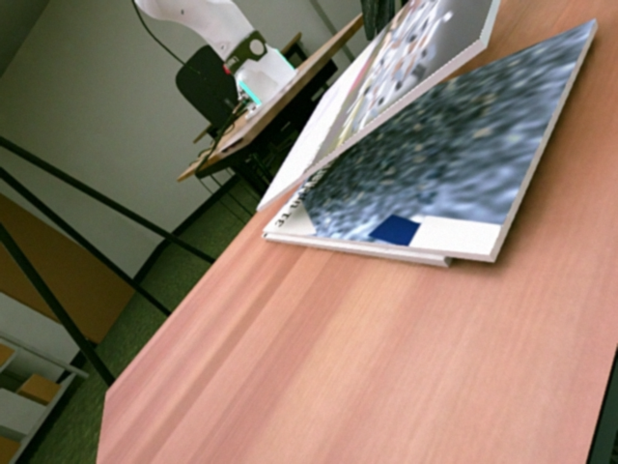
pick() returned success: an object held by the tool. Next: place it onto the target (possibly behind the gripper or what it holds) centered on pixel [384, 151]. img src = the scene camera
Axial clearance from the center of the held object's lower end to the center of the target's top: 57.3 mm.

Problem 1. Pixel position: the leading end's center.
(361, 87)
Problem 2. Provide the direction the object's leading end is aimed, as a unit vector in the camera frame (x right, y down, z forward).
[0.78, 0.53, 0.32]
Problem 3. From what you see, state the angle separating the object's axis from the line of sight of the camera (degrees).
80
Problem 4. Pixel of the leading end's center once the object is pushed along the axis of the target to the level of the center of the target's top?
(396, 137)
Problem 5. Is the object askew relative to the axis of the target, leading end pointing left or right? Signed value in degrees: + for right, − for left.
+11
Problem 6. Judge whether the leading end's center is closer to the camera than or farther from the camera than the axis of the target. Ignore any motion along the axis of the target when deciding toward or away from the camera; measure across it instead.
farther
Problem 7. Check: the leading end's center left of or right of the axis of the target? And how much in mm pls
15.7 mm right
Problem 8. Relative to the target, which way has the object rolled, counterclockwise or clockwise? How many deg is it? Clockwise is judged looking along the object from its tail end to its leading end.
10° counterclockwise
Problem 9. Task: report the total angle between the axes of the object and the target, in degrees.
11
